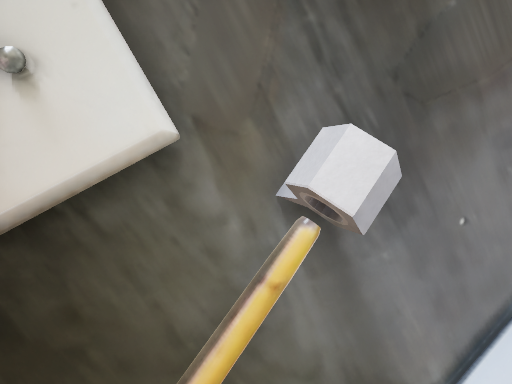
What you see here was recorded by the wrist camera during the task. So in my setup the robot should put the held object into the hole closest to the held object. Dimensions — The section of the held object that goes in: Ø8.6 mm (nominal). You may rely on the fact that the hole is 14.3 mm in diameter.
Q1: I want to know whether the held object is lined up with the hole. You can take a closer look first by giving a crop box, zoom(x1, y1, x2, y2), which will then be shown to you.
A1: zoom(240, 160, 440, 360)
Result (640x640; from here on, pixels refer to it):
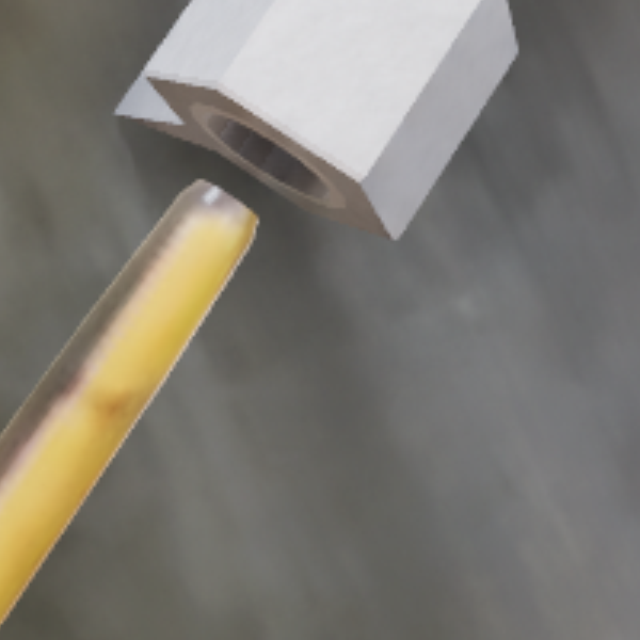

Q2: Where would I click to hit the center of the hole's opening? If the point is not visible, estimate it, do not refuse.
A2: (265, 156)

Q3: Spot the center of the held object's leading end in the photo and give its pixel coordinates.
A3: (228, 199)

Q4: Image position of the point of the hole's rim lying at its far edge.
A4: (257, 168)

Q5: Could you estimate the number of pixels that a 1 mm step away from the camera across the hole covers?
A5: 2.1

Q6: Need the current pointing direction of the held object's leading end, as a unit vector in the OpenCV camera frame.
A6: [0.58, -0.81, 0.10]

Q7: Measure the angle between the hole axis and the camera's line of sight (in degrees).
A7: 78°

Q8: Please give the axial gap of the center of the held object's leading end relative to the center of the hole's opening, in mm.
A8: 6.5 mm

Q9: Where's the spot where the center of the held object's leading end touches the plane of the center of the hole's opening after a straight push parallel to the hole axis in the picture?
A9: (268, 140)

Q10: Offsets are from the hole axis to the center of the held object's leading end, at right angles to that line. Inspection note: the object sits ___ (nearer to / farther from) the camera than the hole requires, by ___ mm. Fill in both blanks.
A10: Nearer to, 6.7 mm

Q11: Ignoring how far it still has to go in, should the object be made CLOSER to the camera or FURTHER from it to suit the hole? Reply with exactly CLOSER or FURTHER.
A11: FURTHER
